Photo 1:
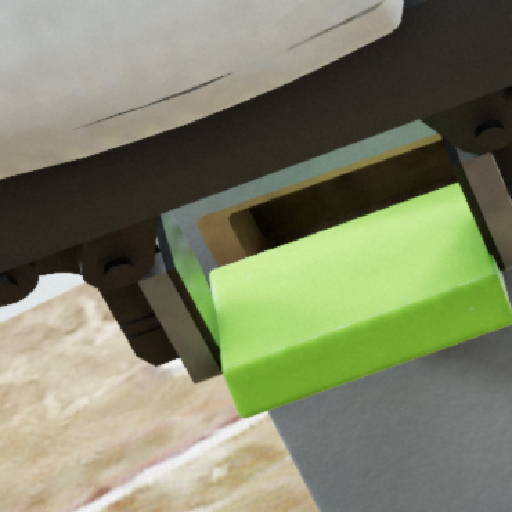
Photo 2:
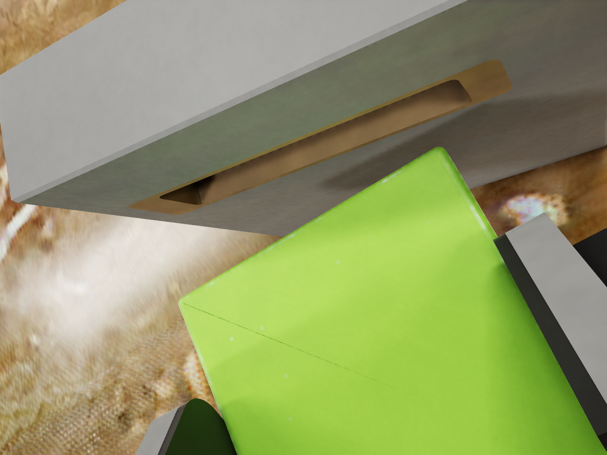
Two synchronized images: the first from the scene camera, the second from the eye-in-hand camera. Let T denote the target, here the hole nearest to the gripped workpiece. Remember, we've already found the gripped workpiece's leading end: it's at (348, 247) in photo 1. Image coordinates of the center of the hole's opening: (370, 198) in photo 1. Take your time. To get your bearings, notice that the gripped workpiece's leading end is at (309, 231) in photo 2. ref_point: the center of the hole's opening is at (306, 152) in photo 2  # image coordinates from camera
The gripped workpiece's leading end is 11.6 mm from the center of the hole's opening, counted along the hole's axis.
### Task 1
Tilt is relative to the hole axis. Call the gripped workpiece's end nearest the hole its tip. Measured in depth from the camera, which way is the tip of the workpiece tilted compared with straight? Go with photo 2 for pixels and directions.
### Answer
Away from the camera
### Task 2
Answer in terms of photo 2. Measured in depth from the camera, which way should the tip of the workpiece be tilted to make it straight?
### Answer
Toward the camera
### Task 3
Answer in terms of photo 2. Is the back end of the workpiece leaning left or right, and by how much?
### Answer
Right, 11°
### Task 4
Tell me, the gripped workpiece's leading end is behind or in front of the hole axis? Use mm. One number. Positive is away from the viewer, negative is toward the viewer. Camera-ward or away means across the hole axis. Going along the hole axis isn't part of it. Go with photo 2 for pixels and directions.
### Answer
3.6
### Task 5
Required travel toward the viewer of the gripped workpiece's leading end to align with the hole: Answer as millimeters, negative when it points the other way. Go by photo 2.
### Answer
3.6
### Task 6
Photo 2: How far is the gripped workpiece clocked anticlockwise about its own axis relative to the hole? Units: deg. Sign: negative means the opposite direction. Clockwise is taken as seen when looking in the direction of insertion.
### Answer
-5
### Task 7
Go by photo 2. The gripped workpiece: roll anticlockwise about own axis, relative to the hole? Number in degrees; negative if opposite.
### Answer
-5
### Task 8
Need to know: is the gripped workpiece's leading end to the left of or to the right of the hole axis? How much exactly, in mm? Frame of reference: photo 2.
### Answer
left, 2.4 mm
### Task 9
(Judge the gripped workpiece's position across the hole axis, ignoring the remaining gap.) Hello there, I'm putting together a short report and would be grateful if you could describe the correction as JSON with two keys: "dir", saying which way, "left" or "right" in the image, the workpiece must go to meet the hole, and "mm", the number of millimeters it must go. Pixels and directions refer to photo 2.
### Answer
{"dir": "right", "mm": 2.4}
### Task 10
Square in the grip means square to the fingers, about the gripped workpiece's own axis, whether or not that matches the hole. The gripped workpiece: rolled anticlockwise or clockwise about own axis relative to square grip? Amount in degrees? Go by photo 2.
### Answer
0°
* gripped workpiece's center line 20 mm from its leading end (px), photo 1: (355, 288)
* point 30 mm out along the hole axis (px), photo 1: (347, 280)
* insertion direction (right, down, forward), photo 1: [0.13, -0.49, 0.86]
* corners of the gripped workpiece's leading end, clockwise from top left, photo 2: (173, 299), (440, 141), (452, 159), (205, 302)
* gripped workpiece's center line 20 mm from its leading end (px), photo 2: (364, 348)
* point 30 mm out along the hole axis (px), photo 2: (353, 343)
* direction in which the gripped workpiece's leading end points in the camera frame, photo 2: [-0.40, -0.86, 0.32]
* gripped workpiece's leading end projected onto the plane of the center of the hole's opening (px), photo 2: (293, 162)
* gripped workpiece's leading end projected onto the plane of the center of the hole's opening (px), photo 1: (357, 216)
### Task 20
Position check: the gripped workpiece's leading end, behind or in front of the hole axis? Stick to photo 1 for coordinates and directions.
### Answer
behind
